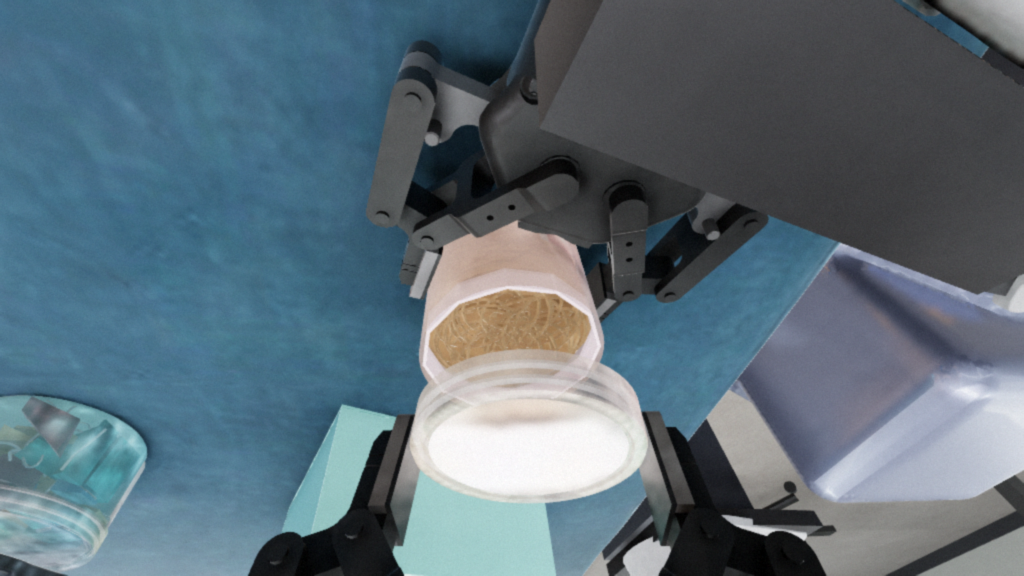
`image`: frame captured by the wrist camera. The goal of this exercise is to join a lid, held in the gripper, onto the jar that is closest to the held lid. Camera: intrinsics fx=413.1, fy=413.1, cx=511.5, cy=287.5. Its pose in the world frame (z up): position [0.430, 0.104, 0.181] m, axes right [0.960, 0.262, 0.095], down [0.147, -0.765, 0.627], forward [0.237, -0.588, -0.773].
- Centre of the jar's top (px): (509, 356)
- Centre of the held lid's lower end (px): (527, 419)
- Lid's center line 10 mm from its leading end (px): (527, 444)
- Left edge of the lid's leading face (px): (419, 423)
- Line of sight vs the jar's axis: 48.6°
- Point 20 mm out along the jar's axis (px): (514, 395)
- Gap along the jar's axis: 28 mm
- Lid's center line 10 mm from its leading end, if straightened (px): (530, 443)
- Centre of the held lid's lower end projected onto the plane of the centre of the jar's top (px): (519, 363)

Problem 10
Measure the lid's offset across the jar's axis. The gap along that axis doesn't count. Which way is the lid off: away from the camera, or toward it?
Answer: away

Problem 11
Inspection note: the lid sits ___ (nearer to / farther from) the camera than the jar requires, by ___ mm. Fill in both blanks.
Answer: Farther from, 5 mm

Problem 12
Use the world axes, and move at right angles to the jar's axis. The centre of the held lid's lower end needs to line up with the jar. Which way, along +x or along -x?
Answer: -x

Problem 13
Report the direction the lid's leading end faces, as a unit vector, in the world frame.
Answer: [0.09, 0.08, -0.99]

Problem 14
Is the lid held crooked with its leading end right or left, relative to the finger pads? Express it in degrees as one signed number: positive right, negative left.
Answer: 0.0

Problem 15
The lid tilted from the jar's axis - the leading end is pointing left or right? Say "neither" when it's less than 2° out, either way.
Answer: Right

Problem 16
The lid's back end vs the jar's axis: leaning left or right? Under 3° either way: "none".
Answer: Left

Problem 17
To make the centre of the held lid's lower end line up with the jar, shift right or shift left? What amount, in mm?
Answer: 4 mm left

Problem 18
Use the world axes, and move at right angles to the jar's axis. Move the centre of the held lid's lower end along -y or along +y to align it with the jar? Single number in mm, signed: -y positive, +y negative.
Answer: -4

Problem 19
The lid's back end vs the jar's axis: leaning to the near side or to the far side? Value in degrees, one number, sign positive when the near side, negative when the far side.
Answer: -2.4

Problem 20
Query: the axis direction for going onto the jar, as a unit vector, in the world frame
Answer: [0.00, 0.00, -1.00]
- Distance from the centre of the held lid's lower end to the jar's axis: 6 mm
